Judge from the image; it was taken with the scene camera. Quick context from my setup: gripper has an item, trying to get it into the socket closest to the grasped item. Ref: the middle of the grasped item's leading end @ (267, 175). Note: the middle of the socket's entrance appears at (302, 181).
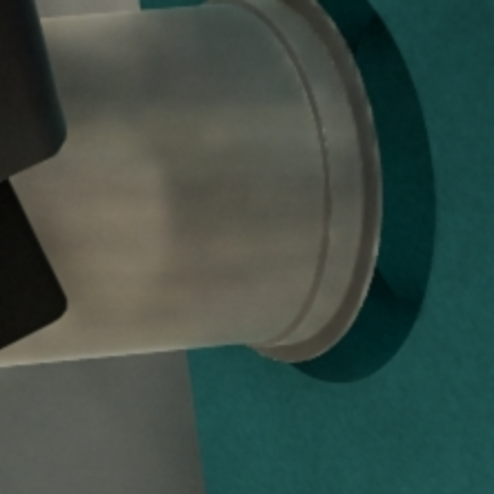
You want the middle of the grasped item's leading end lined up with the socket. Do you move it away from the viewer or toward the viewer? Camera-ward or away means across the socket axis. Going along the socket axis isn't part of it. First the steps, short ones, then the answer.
Leading end at (267, 175), socket at (302, 181)
Gap along the axis ≈ 1.0 mm
Pushed straight in, it lands at (274, 175)
Its miss has a component of 26.9 px away from the viewer
Scale that way ≈ 4.05 px/mm
Offset = 26.9 / 4.05 = 6.6 mm
Final answer: toward

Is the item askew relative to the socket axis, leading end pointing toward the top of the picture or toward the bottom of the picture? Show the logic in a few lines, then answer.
Leading end at (267, 175)
30 mm back along its center line: (53, 194)
If it were straight, that would be at (54, 204)
The difference has a component of 9.7 px toward the top of the picture
At about 8.65 px/mm, that's 9.7 / 8.65 = 1.1 mm
Its rear end leans asin(1.1 / 30) = 2° that way, so its leading end points toward the bottom of the picture
Final answer: down

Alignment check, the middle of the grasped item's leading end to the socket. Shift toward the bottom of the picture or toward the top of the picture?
down

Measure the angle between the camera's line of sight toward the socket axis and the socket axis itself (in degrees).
57 degrees

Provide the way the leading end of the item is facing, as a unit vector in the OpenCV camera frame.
[0.78, -0.21, 0.59]

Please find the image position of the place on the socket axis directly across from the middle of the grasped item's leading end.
(295, 182)
